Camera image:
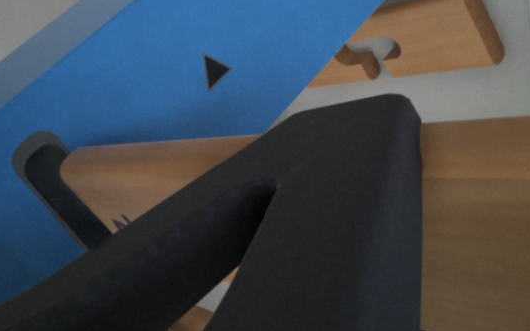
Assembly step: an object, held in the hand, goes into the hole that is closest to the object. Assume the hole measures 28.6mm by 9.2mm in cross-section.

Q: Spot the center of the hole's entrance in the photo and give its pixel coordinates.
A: (78, 203)

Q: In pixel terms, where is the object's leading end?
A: (115, 206)

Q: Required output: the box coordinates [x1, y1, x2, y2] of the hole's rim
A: [24, 144, 126, 259]

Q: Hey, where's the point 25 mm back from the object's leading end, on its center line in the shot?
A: (182, 213)

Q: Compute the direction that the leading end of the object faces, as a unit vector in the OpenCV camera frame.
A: [-0.60, 0.04, 0.80]

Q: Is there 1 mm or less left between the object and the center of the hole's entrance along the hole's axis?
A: No

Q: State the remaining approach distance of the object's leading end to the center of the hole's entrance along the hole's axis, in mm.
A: 12.0 mm

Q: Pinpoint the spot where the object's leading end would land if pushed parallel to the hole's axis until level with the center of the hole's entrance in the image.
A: (88, 200)

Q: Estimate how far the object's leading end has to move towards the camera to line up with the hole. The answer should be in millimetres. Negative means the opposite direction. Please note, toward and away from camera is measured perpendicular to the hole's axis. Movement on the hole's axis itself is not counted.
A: 2.2

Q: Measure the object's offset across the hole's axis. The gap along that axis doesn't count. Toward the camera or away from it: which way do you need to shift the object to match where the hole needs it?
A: Toward

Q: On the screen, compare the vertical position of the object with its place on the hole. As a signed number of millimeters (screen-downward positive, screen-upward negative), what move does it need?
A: +0.9 mm

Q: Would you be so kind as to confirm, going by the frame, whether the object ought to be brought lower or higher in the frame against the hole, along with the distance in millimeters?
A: Lower, 0.9 mm

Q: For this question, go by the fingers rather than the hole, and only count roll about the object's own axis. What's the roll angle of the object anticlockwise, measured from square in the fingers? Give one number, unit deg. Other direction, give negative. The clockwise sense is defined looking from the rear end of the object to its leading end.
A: 1

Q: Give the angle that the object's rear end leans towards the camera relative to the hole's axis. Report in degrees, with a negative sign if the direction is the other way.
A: 3

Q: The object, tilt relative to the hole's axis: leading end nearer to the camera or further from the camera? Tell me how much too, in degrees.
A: 3 deg further

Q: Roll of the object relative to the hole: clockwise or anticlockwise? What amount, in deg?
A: 2 deg anticlockwise

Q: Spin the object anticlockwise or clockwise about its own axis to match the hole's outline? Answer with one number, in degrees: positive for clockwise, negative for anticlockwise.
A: 2

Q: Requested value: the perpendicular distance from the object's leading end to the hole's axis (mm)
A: 2.4
